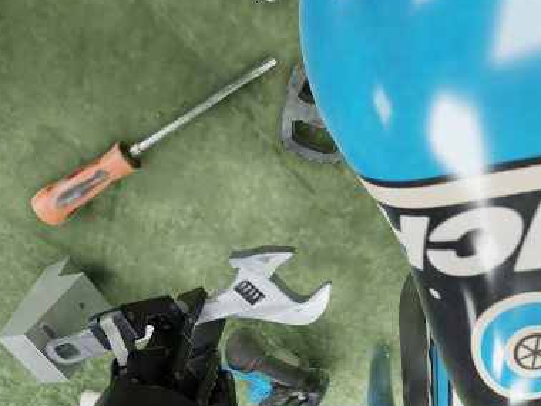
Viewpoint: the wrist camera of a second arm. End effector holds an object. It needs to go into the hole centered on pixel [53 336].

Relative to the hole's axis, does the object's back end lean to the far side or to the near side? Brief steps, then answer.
If it were straight, the object would be seen about 36° from end-on
It's seen about 44° from end-on
Its back end leans 44 - 36 = 8° to the far side, so its leading end points to the near side
Answer: Far side
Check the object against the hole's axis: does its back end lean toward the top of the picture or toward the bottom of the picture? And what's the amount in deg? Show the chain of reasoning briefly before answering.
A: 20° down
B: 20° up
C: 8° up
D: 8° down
Leading end at (50, 355)
50 mm back along its center line: (96, 342)
If it were straight, that would be at (91, 351)
The difference has a component of 9.0 px toward the top of the picture
At about 1.24 px/mm, that's 9.0 / 1.24 = 7.3 mm
Its back end leans asin(7.3 / 50) = 8° that way, so its leading end points toward the bottom of the picture
Answer: C
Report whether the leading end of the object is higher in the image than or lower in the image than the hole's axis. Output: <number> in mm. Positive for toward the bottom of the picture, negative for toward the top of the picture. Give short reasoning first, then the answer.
Leading end at (50, 355), hole at (53, 336)
Gap along the axis ≈ 4.7 mm
Pushed straight in, it lands at (46, 355)
Its miss has a component of 18.1 px toward the bottom of the picture
Scale that way ≈ 1.18 px/mm
Offset = 18.1 / 1.18 = 15.3 mm
Answer: 15.3
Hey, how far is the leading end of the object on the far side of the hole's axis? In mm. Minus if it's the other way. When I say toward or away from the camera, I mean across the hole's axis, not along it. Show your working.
Leading end at (50, 355), hole at (53, 336)
Gap along the axis ≈ 4.7 mm
Pushed straight in, it lands at (46, 355)
Its miss has a component of 9.8 px to the near side
Scale that way ≈ 1.08 px/mm
Offset = 9.8 / 1.08 = 9.1 mm
Answer: -9.1
